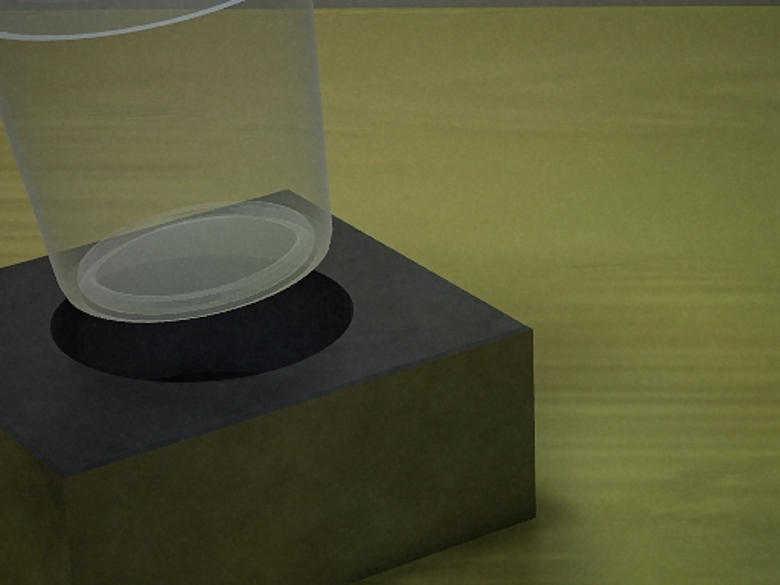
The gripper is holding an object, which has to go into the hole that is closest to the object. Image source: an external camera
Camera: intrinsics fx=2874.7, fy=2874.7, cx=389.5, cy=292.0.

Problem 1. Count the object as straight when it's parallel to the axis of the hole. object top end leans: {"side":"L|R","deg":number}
{"side":"L","deg":7}
